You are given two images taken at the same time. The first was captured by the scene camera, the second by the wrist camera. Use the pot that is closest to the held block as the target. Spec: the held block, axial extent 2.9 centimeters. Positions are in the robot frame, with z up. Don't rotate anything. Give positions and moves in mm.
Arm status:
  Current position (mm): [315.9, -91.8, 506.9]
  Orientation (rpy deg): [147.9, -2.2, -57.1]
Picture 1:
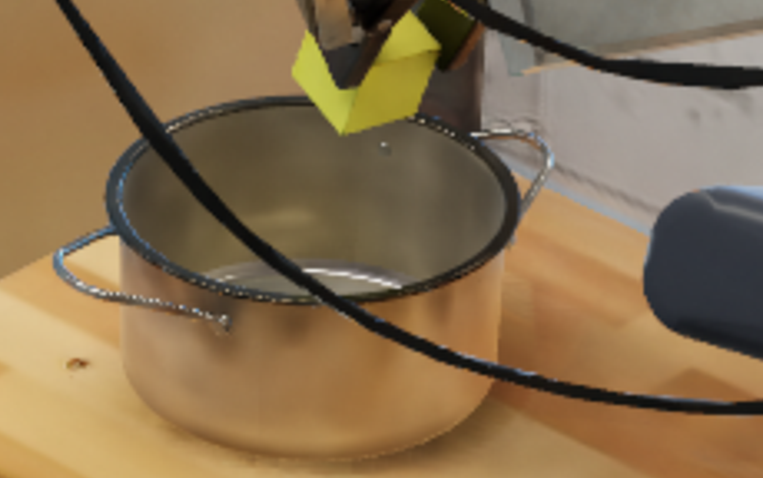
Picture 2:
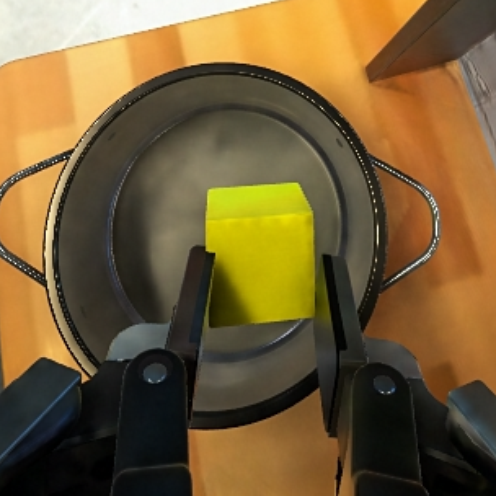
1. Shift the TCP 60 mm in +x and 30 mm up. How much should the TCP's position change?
[60.0, 0.0, 30.0]
